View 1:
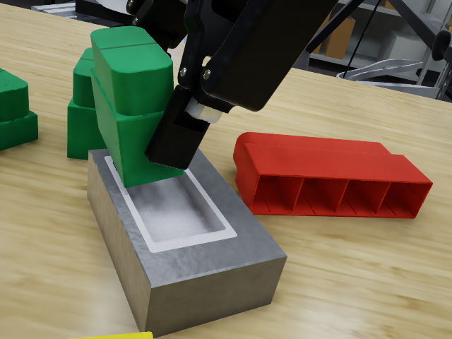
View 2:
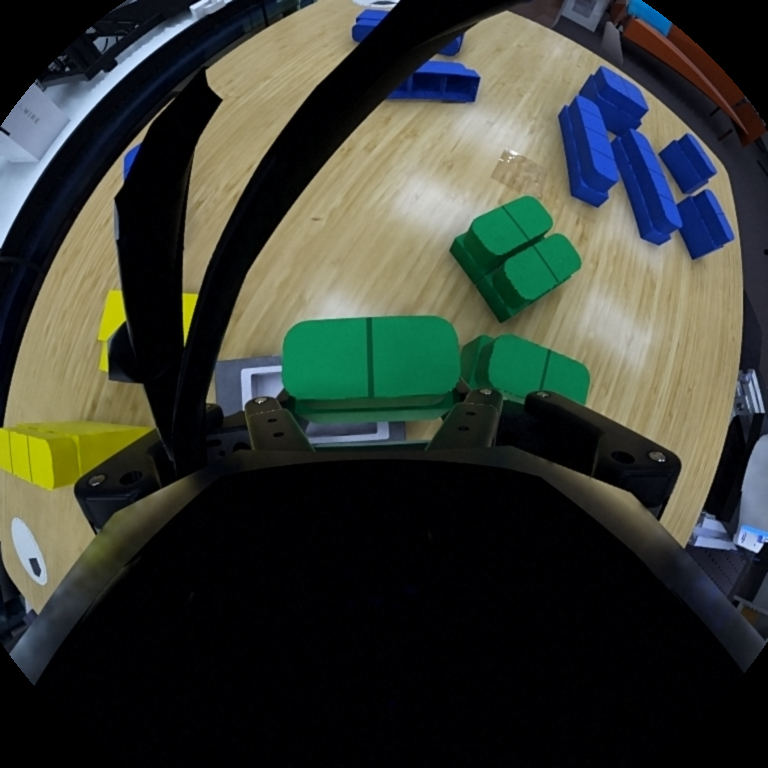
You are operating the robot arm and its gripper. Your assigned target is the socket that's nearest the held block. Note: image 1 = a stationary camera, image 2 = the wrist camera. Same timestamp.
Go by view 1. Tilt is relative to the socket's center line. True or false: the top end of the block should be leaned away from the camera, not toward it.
True
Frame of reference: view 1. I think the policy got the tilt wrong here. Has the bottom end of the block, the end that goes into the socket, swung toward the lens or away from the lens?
away
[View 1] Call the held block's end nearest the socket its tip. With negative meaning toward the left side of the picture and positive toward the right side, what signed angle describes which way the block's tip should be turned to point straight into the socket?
-9°
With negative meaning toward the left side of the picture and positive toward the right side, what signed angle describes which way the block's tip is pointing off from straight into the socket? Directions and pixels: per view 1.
+9°
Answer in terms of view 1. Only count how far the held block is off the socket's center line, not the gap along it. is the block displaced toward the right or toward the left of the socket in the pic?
toward the left
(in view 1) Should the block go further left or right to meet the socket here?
right
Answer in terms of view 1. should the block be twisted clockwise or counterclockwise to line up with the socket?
counterclockwise
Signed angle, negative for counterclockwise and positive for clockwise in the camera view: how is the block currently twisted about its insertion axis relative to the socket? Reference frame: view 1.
2°
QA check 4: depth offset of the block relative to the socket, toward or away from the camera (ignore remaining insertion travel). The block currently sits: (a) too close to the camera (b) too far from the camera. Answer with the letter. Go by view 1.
b
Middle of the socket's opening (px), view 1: [165, 193]
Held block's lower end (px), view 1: [138, 149]
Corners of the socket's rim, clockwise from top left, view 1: [111, 161], [174, 156], [227, 229], [153, 242]
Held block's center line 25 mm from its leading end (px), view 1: [134, 109]
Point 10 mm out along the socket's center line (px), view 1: [167, 176]
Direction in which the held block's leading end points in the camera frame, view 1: [-0.04, 0.81, 0.59]
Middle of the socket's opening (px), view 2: [311, 403]
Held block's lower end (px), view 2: [374, 391]
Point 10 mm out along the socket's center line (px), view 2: [307, 403]
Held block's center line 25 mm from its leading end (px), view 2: [373, 379]
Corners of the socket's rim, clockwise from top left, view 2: [250, 373], [373, 364], [377, 433], [254, 439]
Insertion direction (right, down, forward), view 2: [-0.03, 0.05, 1.00]
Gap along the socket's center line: 6.4 mm
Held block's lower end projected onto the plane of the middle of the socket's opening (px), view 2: [374, 391]
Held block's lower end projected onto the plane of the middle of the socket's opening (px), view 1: [137, 159]
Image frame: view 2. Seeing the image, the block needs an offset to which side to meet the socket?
The left
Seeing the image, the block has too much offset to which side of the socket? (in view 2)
The right
